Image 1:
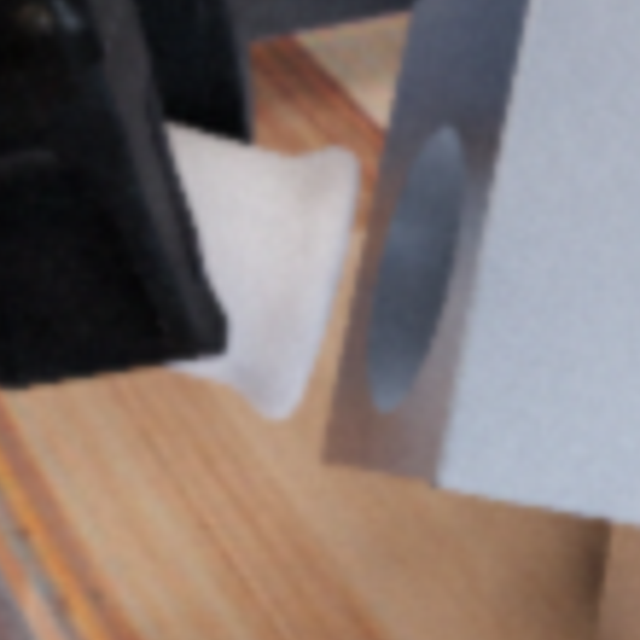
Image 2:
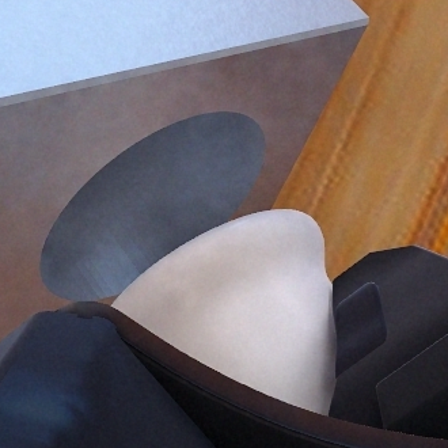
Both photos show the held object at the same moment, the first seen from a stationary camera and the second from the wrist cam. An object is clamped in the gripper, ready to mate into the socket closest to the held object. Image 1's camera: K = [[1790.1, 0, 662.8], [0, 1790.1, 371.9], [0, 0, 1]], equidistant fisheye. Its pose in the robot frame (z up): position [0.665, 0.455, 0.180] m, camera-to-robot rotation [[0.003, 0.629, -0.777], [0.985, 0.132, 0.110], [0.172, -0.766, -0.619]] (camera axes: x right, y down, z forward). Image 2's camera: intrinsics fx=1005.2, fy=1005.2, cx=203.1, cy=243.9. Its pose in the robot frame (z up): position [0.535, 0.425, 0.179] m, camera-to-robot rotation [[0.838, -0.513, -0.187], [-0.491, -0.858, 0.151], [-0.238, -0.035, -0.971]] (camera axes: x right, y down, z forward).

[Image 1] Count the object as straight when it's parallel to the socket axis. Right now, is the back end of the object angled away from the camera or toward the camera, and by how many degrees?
Away from the camera, 5 degrees
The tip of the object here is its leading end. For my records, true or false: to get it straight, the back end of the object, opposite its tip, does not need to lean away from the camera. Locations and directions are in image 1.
True
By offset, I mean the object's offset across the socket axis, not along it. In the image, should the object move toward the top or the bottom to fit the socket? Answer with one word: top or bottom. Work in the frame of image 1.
top
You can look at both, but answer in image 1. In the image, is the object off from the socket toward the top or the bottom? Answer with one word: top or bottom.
bottom
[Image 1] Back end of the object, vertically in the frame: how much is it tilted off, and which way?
3°, up
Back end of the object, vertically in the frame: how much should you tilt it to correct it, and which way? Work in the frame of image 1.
3°, down
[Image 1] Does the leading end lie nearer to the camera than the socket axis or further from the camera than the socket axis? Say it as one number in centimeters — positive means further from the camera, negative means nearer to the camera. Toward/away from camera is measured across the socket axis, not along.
+0.54
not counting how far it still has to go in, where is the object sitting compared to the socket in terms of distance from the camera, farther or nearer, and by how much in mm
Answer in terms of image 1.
farther, 5.4 mm
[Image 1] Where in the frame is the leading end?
(321, 287)
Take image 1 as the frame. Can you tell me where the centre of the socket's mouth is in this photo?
(412, 268)
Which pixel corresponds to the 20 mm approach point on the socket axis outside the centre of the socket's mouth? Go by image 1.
(232, 227)
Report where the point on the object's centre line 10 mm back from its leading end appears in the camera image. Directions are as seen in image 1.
(233, 263)
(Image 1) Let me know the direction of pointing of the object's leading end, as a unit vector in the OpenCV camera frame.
[0.92, 0.25, 0.31]
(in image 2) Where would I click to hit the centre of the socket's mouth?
(157, 212)
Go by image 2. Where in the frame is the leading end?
(204, 284)
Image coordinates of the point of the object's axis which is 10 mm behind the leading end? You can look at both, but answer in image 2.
(246, 353)
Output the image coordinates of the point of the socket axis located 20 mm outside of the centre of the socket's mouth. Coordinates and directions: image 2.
(256, 342)
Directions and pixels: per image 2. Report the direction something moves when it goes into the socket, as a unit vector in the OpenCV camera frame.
[-0.56, -0.72, 0.41]
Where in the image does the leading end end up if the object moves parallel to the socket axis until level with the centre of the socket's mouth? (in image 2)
(167, 235)
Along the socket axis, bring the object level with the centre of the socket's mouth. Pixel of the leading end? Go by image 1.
(392, 303)
